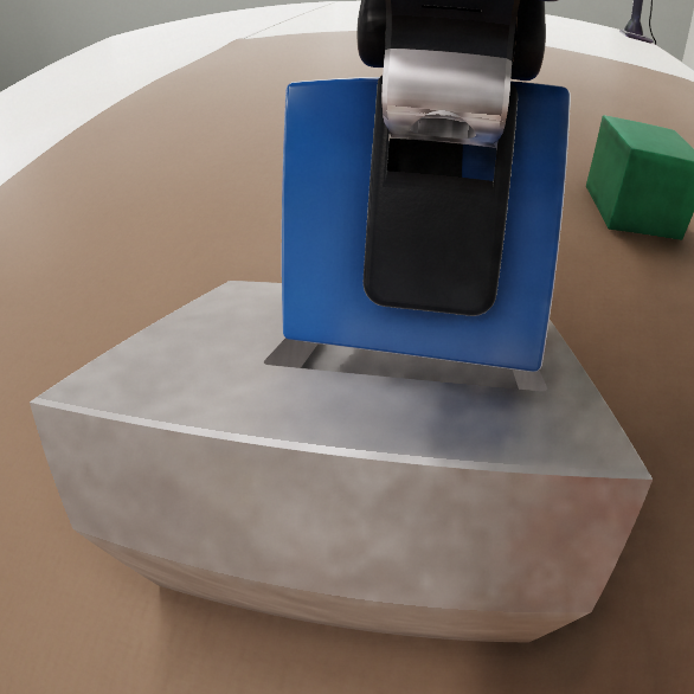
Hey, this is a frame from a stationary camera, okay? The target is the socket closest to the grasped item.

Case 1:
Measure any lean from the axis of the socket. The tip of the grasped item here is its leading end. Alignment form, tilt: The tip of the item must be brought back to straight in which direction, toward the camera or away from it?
The tip must be brought back 2° away from the camera.
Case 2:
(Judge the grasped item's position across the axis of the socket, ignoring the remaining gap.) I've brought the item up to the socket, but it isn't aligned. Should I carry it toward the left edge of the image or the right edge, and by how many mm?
The left edge, 3 mm
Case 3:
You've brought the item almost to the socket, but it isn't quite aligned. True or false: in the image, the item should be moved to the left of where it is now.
True
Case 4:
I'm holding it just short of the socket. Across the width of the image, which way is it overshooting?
To the right.
